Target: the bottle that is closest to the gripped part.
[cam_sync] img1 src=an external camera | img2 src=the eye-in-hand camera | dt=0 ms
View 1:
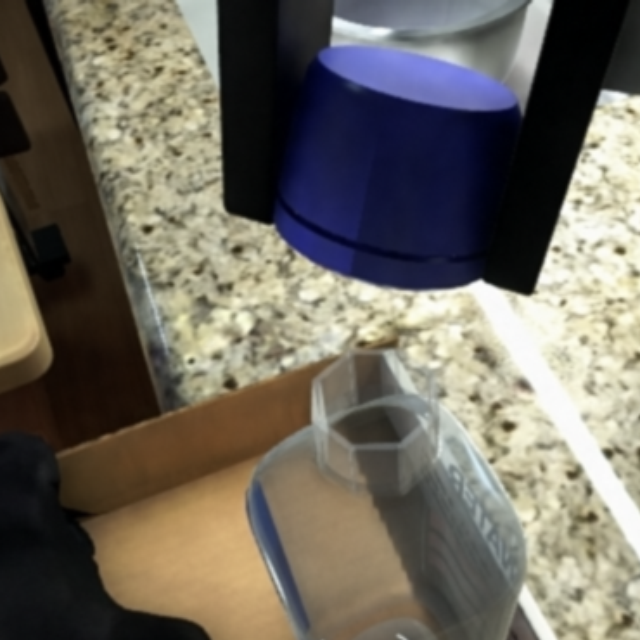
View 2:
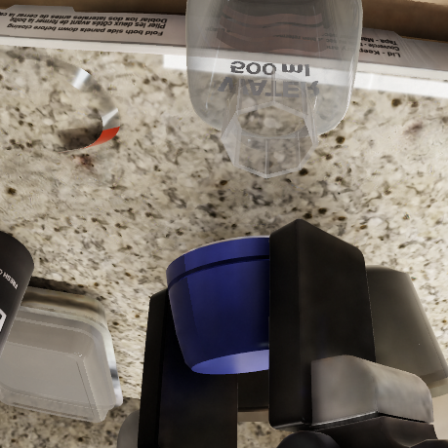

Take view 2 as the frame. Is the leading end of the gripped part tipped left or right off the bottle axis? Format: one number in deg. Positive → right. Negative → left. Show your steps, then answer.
Leading end at (240, 263)
20 mm back along its center line: (253, 355)
If it were straight, that would be at (234, 343)
The difference has a component of 19.5 px right
At about 5.24 px/mm, that's 19.5 / 5.24 = 3.7 mm
Its rear end leans asin(3.7 / 20) = 11° that way, so its leading end points left
Answer: -11
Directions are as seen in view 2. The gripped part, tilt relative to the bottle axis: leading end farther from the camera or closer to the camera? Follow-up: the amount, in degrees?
Closer, 20 degrees
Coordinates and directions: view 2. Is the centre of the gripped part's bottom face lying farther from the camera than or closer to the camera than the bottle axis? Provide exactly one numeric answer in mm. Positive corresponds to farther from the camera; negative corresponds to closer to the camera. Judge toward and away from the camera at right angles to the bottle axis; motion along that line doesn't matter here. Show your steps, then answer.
View 2: leading end at (240, 263), bottle at (269, 141)
View 1: leading end at (385, 242), bottle at (375, 396)
Let g be the gap along the axis, d the offset away from view 2's camera, and s the offset to the right in view 2
s ≈ -5.6 mm
In view 2 it looks 25.7 mm out along the axis: 0.61 g + 0.79 d + 0.03 s = 25.7
In view 1 it looks 2.8 mm across the axis (right is positive): 0.93 d - 0.38 s = 2.8
Solving: g = 41.5 mm, d = 0.7 mm
Answer: +0.7
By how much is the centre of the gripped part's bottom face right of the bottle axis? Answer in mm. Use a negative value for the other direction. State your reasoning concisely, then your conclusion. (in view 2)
Leading end at (240, 263), bottle at (269, 141)
Gap along the axis ≈ 41.5 mm
Pushed straight on, it lands at (248, 143)
Its miss has a component of 21.2 px left
Scale that way ≈ 3.76 px/mm
Offset = 21.2 / 3.76 = 5.6 mm
Answer: -5.6
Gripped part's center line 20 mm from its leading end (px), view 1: (417, 89)
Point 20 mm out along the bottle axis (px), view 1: (370, 324)
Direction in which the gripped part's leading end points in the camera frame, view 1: [-0.19, 0.74, 0.65]
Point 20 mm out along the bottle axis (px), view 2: (268, 192)
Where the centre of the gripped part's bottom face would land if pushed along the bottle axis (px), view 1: (391, 416)
